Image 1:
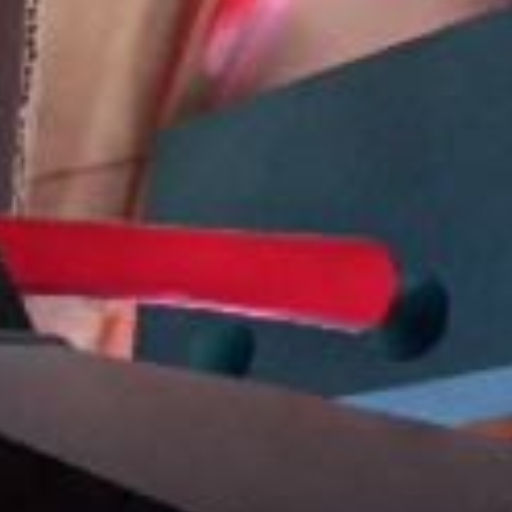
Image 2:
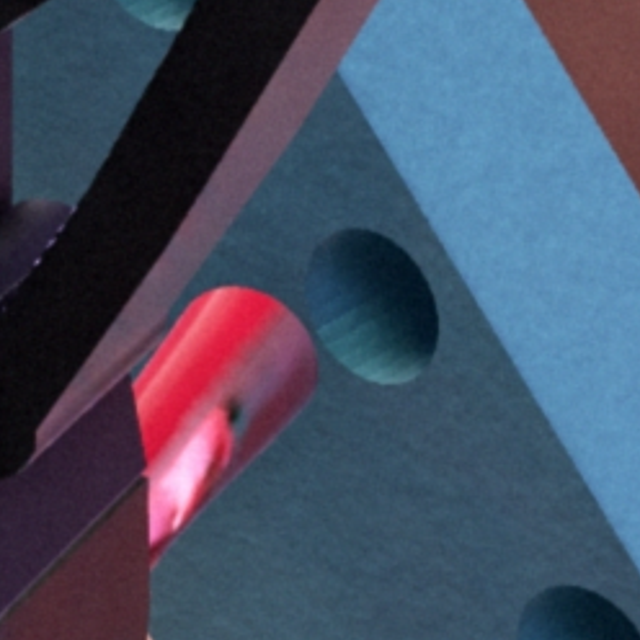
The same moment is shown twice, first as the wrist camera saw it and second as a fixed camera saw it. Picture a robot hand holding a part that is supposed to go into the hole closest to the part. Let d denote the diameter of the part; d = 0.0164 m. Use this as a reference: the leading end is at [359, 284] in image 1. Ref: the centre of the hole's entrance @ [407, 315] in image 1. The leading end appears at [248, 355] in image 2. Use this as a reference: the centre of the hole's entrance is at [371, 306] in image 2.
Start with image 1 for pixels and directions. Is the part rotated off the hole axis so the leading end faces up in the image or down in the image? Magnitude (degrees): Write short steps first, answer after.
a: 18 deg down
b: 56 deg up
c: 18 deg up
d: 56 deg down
Leading end at [359, 284]
50 mm back along its center line: [120, 269]
If it were straight, that would be at [173, 181]
The difference has a component of 103.7 px down in the image
At about 6.88 px/mm, that's 103.7 / 6.88 = 15.1 mm
Its rear end leans asin(15.1 / 50) = 18° that way, so its leading end points up in the image
=> c

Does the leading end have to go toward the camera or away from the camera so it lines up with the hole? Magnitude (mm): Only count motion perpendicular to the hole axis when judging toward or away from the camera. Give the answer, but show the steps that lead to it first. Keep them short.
Image 1: leading end at [359, 284], hole at [407, 315]
Image 2: leading end at [248, 355], hole at [371, 306]
Let g be the gap along the axis, d the offset away from image 1's camera, and s the offset downward in image 1
s ≈ -0.8 mm
In image 1 it looks 9.9 mm out along the axis: 0.57 g + 0.82 d = 9.9
In image 2 it looks -2.1 mm across the axis (down is positive): 0.83 d + 0.55 s = -2.1
Solving: g = 20.2 mm, d = -2.0 mm
=> 2.0 mm away

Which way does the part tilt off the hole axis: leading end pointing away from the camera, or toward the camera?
Toward

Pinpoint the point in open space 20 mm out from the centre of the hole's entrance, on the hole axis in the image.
[350, 284]

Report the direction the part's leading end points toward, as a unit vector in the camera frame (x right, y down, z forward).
[0.76, 0.17, 0.62]

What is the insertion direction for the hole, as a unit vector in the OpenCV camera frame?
[0.60, 0.43, 0.67]

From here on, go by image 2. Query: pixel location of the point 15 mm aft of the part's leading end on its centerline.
[196, 422]

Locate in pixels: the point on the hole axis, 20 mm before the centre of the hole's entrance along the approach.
[257, 372]

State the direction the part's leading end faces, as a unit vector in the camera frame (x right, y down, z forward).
[0.34, -0.52, 0.79]

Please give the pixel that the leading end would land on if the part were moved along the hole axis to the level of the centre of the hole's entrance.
[364, 288]

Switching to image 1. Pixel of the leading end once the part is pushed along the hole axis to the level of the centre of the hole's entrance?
[416, 315]

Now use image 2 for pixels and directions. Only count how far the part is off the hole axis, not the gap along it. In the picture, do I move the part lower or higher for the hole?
Move it lower in the picture.

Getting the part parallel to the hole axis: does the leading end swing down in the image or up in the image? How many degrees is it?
13 deg down

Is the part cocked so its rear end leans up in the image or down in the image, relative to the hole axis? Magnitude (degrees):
13 deg down

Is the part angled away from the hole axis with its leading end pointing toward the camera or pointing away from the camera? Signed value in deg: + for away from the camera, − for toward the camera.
13

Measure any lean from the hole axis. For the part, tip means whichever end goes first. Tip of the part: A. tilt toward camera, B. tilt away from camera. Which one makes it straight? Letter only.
A
